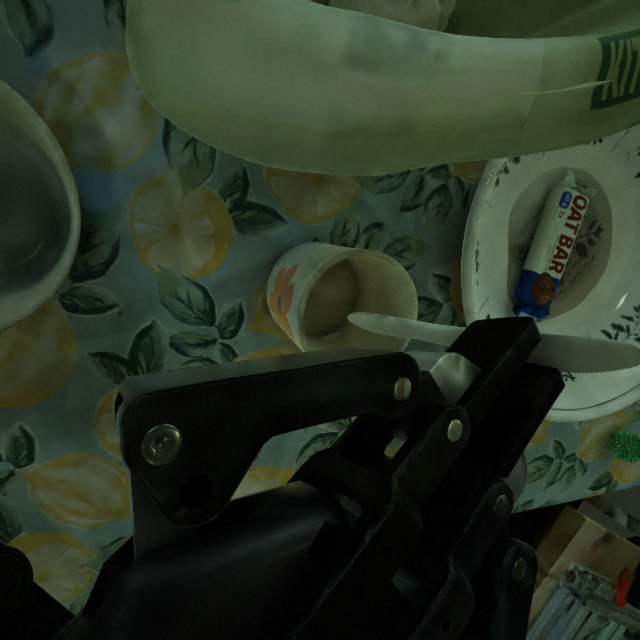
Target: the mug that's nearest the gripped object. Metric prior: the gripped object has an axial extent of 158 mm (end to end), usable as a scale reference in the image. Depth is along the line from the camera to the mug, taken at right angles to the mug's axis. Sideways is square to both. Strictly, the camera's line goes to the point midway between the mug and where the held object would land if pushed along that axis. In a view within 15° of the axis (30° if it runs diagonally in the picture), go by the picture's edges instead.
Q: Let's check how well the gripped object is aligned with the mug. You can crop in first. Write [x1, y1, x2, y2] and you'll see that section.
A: [230, 170, 500, 440]
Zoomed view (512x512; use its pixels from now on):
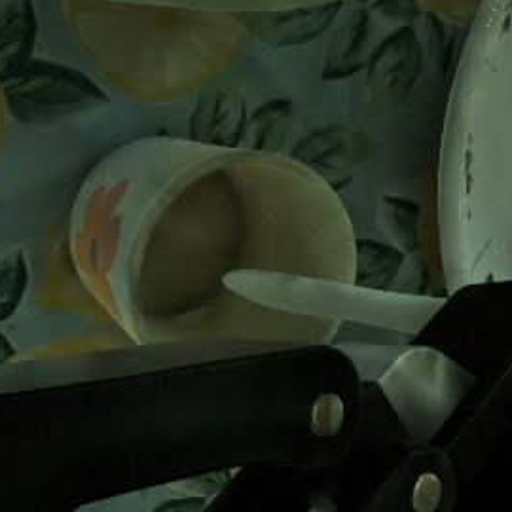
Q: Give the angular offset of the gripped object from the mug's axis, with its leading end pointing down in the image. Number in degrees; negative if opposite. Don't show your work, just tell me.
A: 9
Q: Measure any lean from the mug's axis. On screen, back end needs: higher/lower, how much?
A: Lower, 9°
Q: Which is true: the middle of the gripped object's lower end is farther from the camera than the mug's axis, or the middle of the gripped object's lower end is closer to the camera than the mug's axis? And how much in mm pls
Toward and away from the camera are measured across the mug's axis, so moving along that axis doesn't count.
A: Closer, 12.0 mm
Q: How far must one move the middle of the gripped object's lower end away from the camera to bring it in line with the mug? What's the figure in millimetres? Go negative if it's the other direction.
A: 12.0
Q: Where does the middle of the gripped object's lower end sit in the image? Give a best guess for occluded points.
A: [225, 281]
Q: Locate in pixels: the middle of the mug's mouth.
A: [249, 278]
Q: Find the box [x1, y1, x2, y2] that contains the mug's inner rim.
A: [139, 163, 349, 385]
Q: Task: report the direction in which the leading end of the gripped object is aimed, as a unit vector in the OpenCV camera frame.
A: [-0.37, -0.07, 0.93]
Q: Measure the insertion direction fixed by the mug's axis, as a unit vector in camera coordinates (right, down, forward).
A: [-0.32, -0.22, 0.92]
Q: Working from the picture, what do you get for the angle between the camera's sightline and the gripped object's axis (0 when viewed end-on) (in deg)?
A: 26 deg
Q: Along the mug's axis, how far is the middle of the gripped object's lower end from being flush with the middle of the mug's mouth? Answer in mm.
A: 9.7 mm
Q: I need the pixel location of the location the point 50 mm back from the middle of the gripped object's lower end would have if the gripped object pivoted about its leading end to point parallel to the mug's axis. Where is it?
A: [301, 324]
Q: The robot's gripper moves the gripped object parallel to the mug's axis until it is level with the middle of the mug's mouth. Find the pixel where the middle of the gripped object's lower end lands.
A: [213, 274]
